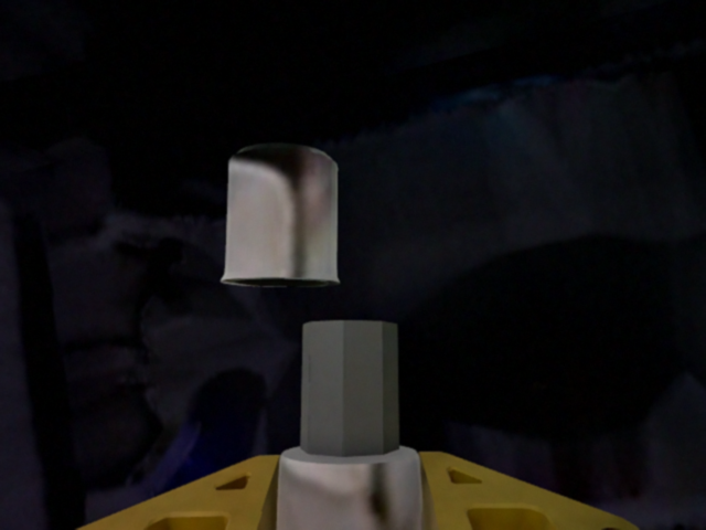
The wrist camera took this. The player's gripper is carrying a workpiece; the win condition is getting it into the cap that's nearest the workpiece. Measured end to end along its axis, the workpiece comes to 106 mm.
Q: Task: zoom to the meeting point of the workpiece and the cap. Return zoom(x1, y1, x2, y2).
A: zoom(150, 160, 520, 530)
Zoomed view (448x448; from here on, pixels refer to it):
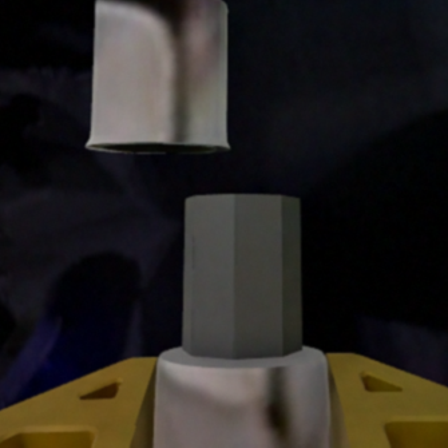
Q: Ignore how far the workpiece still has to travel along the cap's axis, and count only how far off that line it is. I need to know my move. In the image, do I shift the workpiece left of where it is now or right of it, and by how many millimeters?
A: Left of it, 13 mm
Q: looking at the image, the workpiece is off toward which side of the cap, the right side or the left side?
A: the right side
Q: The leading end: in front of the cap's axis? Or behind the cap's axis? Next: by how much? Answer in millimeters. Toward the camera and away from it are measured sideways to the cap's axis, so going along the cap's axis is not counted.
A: In front, 8 mm
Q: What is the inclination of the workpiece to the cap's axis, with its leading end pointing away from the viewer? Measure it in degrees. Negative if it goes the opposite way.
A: 5
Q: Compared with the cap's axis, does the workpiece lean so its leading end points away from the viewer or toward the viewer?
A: Away
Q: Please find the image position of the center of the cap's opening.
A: (159, 148)
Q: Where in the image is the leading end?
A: (242, 197)
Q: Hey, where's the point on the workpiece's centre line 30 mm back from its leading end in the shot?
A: (243, 410)
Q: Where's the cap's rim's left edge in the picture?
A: (101, 148)
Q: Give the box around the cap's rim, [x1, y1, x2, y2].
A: [100, 143, 215, 152]
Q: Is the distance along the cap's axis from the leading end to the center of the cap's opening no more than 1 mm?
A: No
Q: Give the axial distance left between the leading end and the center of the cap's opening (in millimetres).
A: 8 mm
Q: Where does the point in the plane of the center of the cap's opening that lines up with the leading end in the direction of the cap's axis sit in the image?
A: (242, 145)
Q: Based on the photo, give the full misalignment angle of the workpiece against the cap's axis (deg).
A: 5 degrees
